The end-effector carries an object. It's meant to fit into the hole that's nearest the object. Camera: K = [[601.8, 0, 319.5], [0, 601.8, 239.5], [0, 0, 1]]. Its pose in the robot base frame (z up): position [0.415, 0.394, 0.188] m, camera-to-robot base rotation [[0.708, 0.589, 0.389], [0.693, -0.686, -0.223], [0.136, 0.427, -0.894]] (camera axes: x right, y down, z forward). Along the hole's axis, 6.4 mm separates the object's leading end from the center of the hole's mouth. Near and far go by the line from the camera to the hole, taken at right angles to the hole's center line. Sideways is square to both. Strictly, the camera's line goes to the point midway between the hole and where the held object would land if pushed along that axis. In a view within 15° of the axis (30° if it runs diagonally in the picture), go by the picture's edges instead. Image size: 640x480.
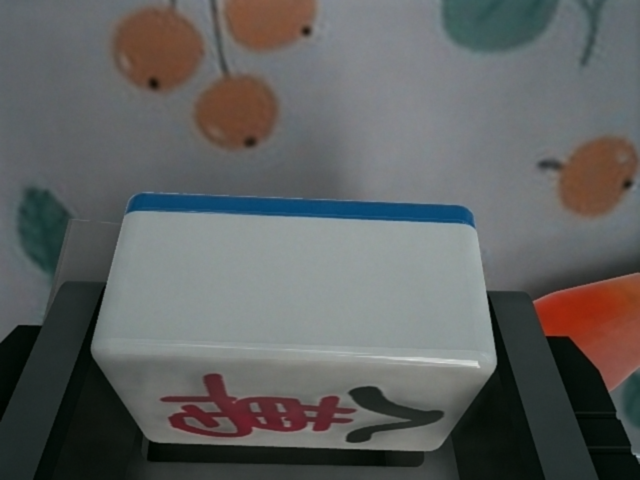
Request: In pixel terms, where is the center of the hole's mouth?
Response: [288, 392]
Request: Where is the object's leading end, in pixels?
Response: [296, 379]
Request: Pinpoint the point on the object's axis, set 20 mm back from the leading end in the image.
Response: [297, 320]
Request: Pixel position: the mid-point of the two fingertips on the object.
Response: [296, 360]
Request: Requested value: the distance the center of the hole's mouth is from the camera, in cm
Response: 10.2 cm
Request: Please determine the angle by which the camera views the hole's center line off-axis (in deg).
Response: 23
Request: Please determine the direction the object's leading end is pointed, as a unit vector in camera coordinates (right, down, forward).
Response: [-0.04, 0.57, 0.82]
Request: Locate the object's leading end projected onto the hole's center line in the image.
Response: [295, 377]
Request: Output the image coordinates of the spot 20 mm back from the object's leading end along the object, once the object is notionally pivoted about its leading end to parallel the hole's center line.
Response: [325, 319]
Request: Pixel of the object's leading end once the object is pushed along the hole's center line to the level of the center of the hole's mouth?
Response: [289, 394]
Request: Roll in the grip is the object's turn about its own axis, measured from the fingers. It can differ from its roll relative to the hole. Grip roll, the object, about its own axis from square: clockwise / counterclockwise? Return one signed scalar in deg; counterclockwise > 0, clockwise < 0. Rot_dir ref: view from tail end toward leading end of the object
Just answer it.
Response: -1
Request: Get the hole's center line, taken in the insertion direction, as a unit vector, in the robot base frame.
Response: [0.49, -0.72, -0.49]
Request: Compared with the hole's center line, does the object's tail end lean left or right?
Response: left
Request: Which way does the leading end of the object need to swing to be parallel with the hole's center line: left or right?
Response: left
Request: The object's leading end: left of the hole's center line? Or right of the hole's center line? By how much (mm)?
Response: 0.2 mm right
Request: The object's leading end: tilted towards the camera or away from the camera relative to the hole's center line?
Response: away
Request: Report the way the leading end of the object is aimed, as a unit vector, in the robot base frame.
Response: [0.63, -0.60, -0.50]
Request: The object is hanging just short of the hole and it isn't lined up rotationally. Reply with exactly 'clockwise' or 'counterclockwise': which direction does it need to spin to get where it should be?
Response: counterclockwise
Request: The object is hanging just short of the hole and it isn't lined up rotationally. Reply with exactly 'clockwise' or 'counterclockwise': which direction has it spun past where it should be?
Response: clockwise
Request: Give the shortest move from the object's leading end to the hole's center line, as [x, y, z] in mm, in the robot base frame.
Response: [-0.2, 0.0, -0.2]
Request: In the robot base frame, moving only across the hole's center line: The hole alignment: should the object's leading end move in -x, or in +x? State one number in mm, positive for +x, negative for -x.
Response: -0.2
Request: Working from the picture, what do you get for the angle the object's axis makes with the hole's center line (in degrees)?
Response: 10
